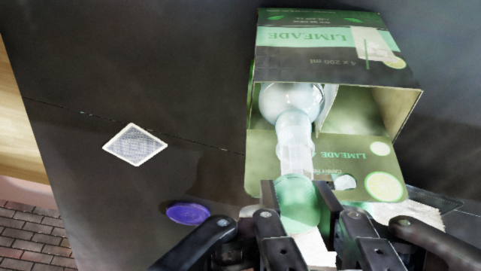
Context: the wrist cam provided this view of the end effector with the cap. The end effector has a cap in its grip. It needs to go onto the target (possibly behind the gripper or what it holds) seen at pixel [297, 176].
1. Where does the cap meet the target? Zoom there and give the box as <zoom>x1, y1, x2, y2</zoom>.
<zoom>220, 140, 340, 260</zoom>
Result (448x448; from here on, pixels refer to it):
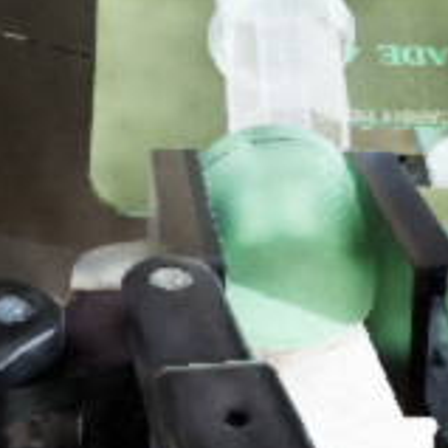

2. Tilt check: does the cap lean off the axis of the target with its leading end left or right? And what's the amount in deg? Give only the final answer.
6° left

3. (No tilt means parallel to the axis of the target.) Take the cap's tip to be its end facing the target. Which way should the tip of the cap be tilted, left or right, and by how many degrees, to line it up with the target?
Right, 6 degrees

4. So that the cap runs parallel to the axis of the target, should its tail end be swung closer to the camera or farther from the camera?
farther

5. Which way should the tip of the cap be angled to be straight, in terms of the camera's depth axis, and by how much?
Toward the camera, 13°

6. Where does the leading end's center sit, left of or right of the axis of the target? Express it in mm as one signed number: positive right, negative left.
-3.9

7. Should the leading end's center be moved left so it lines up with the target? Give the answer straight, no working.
no

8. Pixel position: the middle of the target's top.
(289, 138)

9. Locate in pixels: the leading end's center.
(267, 182)

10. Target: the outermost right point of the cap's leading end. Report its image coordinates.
(347, 173)

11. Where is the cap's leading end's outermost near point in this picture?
(260, 124)

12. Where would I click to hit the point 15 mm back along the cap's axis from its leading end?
(282, 256)

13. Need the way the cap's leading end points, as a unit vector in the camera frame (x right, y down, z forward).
[0.01, -0.56, 0.83]

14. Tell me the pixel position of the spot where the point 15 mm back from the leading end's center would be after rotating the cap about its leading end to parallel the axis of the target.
(273, 270)

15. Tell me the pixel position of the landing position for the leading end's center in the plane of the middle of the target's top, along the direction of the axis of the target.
(264, 138)

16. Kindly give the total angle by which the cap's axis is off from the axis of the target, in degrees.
14
